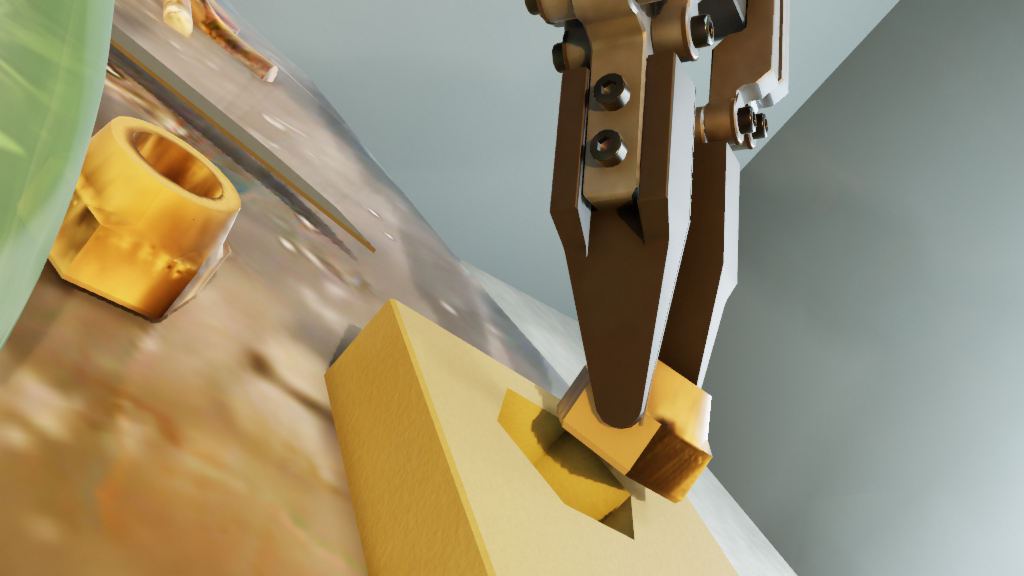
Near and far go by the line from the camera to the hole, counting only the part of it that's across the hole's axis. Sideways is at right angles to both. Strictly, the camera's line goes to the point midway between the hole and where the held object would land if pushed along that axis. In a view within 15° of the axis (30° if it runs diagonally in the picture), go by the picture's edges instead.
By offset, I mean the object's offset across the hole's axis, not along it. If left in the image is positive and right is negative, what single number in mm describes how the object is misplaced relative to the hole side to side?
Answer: -5.0 mm
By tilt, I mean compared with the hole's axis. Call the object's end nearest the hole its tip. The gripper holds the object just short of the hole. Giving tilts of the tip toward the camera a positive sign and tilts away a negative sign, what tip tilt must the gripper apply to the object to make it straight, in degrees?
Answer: -9°
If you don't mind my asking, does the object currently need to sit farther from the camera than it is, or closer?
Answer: closer
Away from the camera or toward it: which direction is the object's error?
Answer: Away from the camera.
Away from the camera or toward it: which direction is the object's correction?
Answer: Toward the camera.
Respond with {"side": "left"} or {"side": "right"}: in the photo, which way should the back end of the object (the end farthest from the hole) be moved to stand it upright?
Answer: {"side": "right"}
